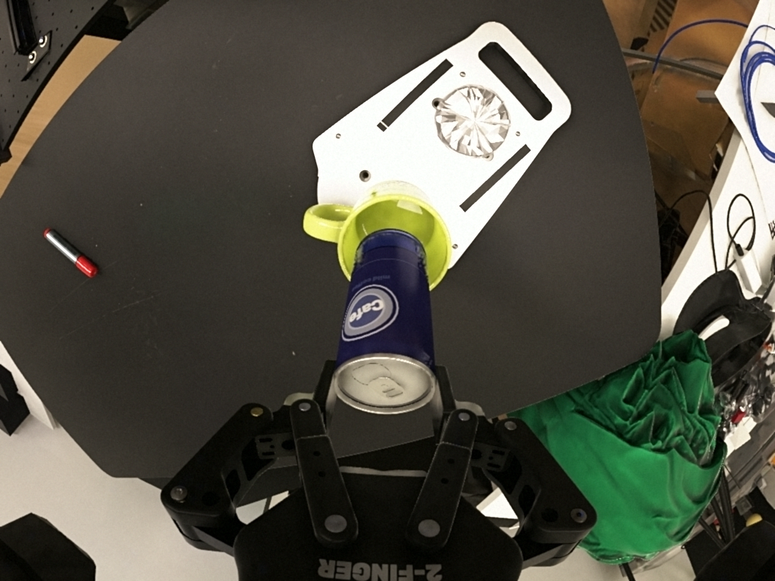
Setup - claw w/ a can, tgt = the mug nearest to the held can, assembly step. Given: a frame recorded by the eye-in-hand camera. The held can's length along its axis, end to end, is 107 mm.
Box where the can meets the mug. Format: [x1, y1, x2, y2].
[210, 160, 510, 460]
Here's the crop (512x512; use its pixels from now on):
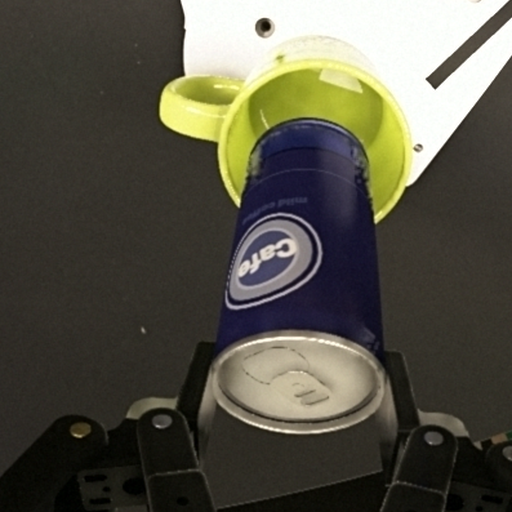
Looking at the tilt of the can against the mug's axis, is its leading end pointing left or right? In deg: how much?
Right, 1°
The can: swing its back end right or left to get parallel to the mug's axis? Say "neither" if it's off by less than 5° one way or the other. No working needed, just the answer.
neither
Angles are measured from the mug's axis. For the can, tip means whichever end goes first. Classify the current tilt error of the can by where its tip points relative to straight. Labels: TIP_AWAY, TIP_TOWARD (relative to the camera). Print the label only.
TIP_TOWARD
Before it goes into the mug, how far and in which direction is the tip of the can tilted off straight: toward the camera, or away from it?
16° toward the camera
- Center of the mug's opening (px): (315, 156)
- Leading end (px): (308, 168)
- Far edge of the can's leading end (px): (308, 214)
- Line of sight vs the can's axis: 36°
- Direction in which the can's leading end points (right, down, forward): [0.04, -0.66, 0.75]
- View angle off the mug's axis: 19°
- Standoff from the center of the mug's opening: 14.4 mm
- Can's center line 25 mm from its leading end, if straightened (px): (307, 192)
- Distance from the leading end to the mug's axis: 2.8 mm
